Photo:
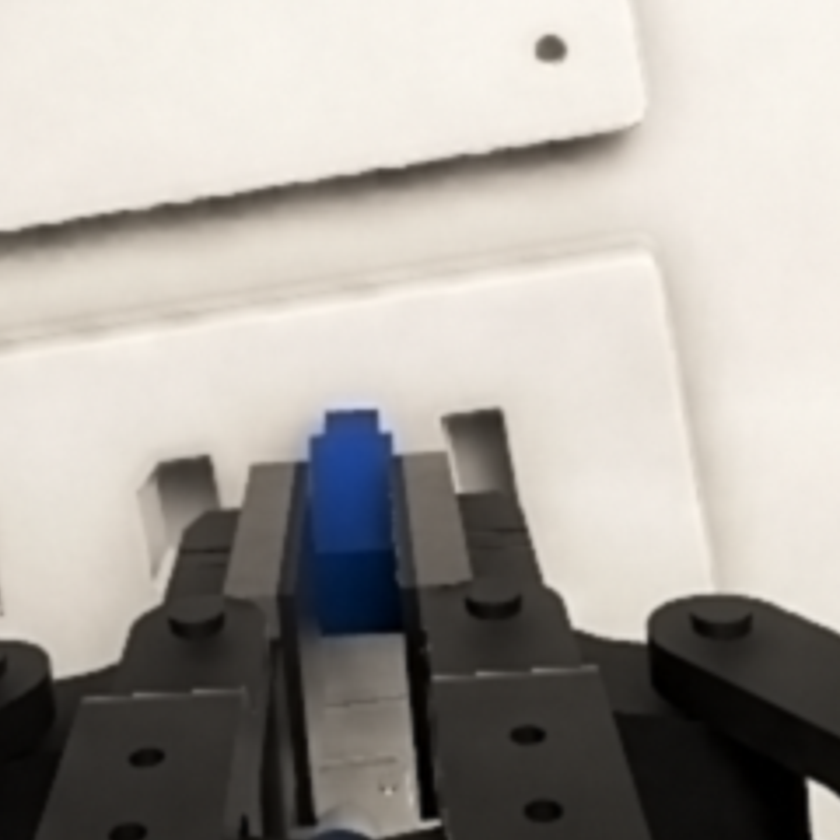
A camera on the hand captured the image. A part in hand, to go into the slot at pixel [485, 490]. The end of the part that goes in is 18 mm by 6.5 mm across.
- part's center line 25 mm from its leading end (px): (357,588)
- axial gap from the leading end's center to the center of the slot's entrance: 2.0 mm
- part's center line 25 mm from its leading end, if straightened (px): (342,568)
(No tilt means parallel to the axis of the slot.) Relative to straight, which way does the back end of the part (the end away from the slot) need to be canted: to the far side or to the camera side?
Camera side
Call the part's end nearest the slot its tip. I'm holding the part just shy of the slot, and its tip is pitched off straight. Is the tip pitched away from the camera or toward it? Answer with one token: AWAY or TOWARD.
TOWARD
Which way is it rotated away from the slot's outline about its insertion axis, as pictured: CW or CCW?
CW
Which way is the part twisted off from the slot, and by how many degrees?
Clockwise, 7°
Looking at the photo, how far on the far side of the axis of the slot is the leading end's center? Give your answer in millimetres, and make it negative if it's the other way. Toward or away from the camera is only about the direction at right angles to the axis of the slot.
-0.5
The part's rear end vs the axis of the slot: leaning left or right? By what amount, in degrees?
right, 4°
